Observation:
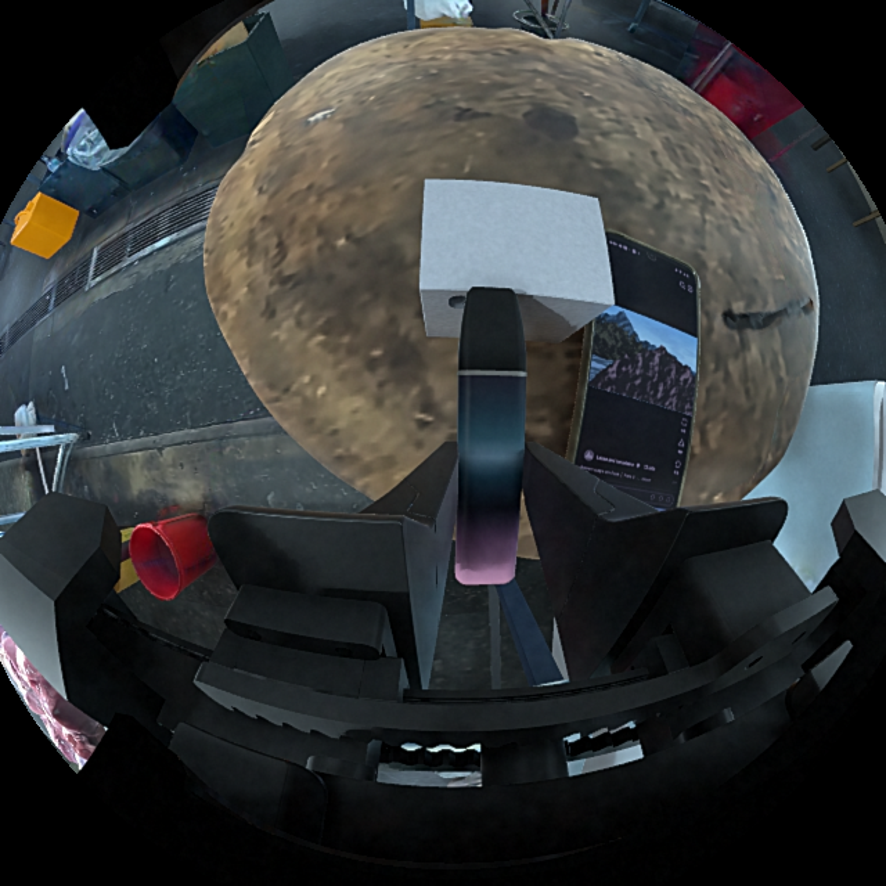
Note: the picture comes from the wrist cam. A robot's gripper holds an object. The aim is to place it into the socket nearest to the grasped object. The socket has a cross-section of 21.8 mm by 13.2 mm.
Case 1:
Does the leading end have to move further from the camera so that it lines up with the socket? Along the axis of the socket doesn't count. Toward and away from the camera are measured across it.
yes
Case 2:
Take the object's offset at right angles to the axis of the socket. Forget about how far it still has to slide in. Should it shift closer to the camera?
No
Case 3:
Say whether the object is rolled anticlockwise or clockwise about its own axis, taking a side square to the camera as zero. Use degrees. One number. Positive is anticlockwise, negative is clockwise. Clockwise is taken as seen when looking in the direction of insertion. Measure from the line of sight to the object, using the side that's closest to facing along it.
-8
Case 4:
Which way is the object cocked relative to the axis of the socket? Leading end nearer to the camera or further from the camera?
nearer
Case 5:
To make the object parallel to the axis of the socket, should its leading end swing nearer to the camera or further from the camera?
further
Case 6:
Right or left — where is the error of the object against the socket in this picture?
Right
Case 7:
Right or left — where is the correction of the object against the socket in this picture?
Left
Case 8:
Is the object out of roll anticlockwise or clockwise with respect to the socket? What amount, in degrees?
0°
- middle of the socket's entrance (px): (478, 303)
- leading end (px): (491, 288)
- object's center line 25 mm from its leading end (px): (491, 366)
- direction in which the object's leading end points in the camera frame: [0.00, -0.99, -0.17]
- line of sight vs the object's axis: 74°
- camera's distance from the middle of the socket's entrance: 12.6 cm
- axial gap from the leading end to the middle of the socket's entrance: 0.0008 m
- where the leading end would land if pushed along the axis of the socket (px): (491, 286)
